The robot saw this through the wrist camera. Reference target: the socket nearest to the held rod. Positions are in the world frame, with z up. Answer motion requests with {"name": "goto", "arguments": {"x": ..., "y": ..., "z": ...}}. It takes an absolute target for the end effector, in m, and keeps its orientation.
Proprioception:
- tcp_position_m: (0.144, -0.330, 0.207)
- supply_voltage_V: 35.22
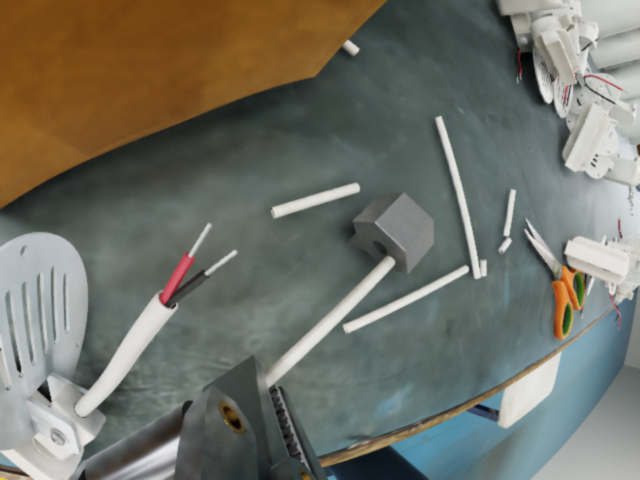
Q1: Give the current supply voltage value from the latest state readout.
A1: 35.22 V
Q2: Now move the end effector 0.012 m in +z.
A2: {"name": "goto", "arguments": {"x": 0.144, "y": -0.330, "z": 0.219}}
